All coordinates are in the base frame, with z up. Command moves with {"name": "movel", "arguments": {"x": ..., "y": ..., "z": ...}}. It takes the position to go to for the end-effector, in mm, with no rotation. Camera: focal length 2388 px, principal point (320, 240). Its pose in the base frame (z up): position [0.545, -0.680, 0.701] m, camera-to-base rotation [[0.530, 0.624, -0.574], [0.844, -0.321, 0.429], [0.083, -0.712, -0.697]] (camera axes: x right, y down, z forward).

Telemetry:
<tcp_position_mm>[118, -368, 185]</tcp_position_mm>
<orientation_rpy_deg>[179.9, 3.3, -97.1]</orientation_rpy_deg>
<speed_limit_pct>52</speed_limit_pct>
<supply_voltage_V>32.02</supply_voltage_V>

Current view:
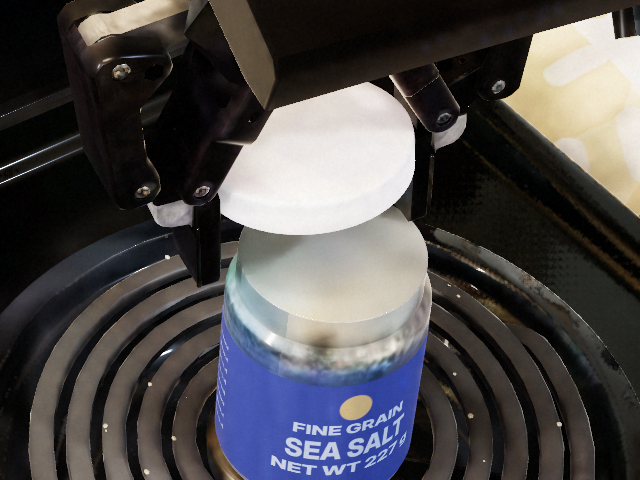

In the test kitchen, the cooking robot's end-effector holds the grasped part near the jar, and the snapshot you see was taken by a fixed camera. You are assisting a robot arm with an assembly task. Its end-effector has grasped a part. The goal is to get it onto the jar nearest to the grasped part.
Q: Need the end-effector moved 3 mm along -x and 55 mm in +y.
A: {"name": "movel", "arguments": {"x": 115, "y": -313, "z": 185}}
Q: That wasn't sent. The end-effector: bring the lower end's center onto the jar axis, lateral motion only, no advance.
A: {"name": "movel", "arguments": {"x": 132, "y": -364, "z": 185}}
